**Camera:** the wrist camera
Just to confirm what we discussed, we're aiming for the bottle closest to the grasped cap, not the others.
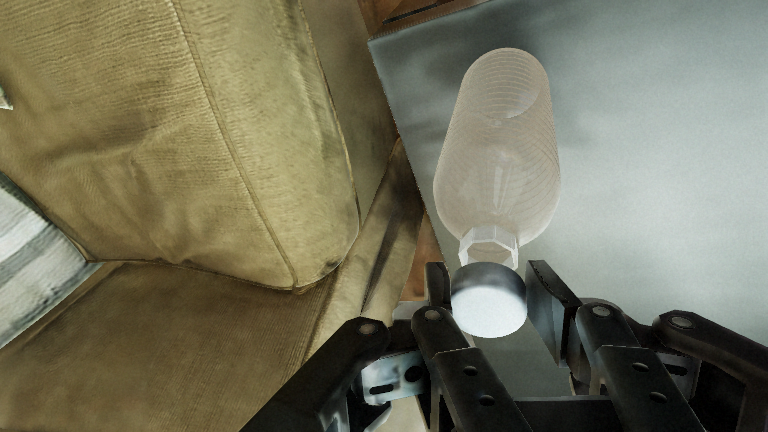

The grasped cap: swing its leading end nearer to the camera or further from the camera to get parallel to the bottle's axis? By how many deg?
1° nearer
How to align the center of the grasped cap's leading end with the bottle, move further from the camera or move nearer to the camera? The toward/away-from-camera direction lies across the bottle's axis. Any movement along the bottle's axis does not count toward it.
Nearer
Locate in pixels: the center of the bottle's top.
[487, 260]
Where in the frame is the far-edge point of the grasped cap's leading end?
[484, 314]
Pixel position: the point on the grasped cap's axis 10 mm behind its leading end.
[485, 307]
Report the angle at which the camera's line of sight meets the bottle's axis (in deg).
43
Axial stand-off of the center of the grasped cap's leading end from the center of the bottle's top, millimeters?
13 mm
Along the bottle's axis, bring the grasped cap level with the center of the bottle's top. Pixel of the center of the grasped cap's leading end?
[488, 265]
